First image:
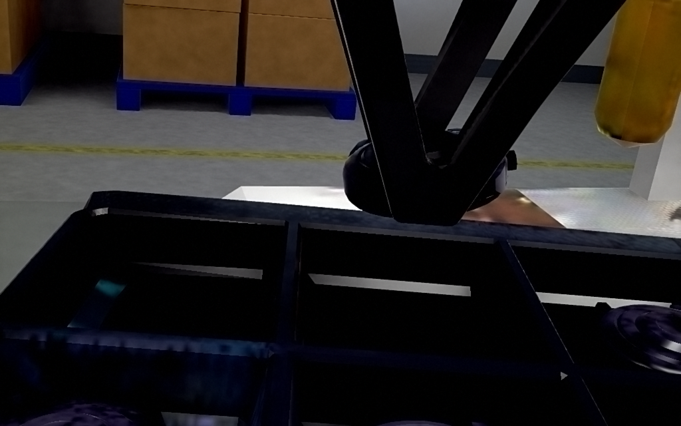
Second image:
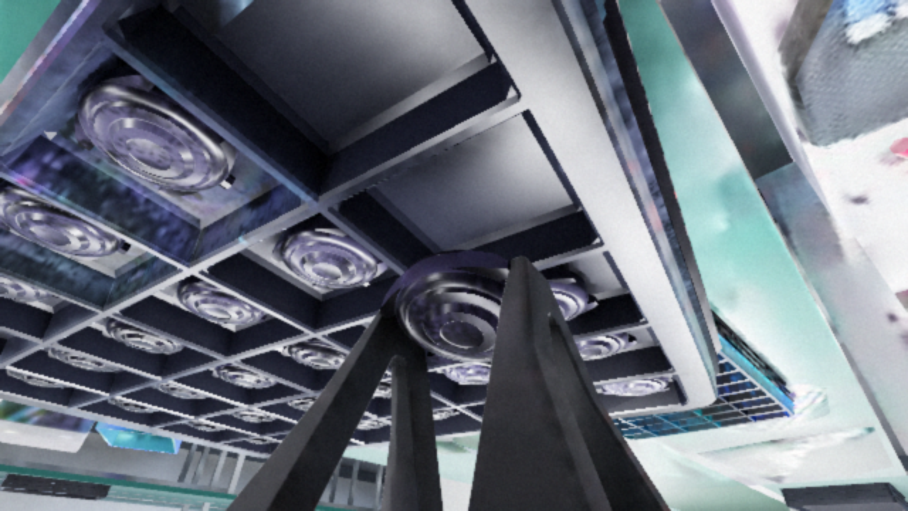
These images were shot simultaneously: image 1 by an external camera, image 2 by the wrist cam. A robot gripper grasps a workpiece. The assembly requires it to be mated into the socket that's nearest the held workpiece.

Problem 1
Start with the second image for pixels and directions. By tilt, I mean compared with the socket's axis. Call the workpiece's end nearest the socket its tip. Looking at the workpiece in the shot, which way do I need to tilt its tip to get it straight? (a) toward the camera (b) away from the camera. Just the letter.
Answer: a
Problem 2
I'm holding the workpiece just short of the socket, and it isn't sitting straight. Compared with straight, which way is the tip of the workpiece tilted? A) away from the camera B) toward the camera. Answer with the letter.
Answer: A
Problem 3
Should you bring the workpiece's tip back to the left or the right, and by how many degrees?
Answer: The left, 6.6°
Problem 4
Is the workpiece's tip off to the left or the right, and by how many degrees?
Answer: The right, 6.6°
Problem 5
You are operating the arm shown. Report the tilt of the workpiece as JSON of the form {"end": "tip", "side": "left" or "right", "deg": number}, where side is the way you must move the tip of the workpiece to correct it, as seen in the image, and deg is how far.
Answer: {"end": "tip", "side": "left", "deg": 6.6}
